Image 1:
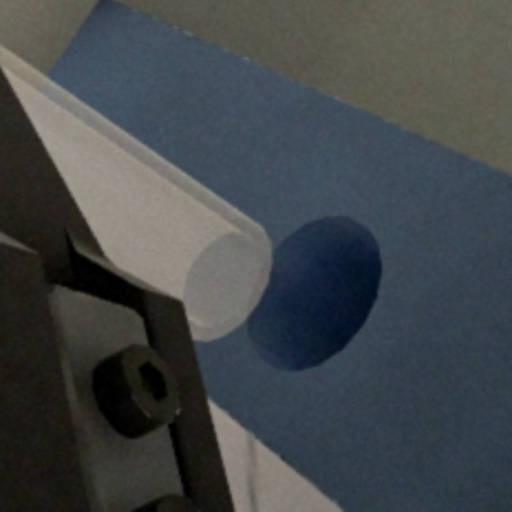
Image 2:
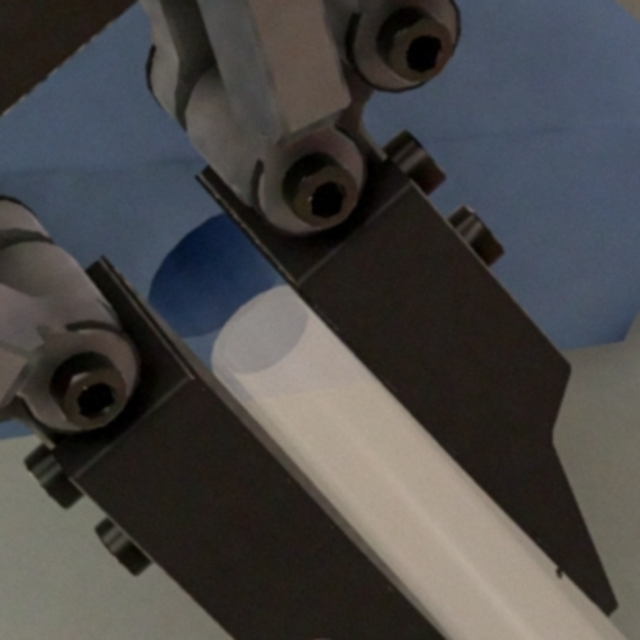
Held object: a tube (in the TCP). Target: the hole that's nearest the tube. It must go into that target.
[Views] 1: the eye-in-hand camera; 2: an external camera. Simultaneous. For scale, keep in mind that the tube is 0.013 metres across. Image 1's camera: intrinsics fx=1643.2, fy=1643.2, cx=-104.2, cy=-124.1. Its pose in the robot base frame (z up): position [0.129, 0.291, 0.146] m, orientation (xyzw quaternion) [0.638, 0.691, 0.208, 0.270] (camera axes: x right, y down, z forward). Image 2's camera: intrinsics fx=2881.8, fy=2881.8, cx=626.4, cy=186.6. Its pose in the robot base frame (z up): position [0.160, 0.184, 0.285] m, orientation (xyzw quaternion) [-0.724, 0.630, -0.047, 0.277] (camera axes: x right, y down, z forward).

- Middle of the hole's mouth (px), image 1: (312, 291)
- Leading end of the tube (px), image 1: (220, 278)
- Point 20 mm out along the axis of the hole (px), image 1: (180, 197)
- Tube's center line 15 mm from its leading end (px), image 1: (111, 206)
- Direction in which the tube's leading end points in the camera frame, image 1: [0.76, 0.55, 0.36]
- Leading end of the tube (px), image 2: (266, 335)
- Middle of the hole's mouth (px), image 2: (220, 272)
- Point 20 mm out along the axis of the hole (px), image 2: (323, 393)
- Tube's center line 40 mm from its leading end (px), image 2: (497, 599)
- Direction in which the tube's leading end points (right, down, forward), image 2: [-0.60, -0.59, 0.54]
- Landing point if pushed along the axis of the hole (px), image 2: (188, 244)
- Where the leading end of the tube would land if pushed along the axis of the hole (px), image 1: (321, 349)
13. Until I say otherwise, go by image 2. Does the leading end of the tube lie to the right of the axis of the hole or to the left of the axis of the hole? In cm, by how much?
Left, 0.06 cm
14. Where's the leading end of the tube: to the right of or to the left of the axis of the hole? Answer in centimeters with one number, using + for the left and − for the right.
+0.06
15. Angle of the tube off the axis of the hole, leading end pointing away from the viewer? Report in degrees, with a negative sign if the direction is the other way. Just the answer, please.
+1.0
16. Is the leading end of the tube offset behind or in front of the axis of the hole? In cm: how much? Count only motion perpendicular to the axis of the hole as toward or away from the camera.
In front, 0.72 cm
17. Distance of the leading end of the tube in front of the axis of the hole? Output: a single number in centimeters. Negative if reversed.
+0.72
